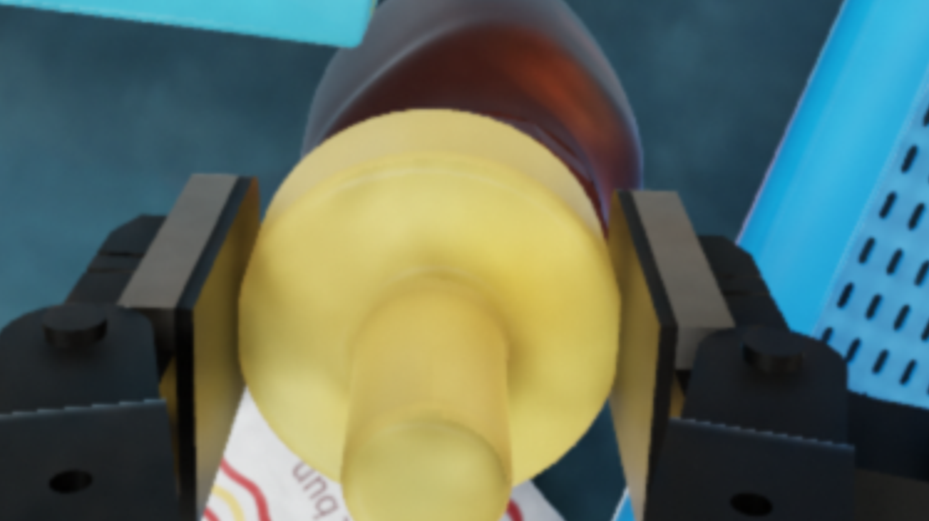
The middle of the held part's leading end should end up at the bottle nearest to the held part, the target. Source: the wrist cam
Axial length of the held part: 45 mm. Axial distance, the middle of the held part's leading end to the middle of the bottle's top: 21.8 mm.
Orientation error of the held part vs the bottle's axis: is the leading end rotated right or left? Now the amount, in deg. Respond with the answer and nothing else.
1° right

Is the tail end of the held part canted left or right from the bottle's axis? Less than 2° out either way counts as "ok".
ok

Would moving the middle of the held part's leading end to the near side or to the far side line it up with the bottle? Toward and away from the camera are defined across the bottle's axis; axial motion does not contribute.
Far side

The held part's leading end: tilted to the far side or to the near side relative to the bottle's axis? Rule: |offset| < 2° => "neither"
Near side

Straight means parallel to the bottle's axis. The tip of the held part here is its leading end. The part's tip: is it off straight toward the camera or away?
Toward, by 6°.

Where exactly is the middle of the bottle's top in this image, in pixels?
x=481, y=257

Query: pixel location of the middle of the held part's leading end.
x=431, y=276

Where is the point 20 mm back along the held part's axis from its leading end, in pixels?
x=429, y=356

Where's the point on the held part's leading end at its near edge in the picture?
x=417, y=108

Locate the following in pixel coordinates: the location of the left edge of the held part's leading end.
x=255, y=288

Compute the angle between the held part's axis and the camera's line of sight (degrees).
24

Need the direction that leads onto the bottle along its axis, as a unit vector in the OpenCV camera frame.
[-0.04, -0.19, 0.98]

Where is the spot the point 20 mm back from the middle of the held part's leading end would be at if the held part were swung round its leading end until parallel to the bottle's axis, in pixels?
x=432, y=337

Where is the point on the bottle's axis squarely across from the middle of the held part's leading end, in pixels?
x=488, y=312

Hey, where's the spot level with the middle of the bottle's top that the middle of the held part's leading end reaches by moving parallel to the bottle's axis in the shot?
x=431, y=224
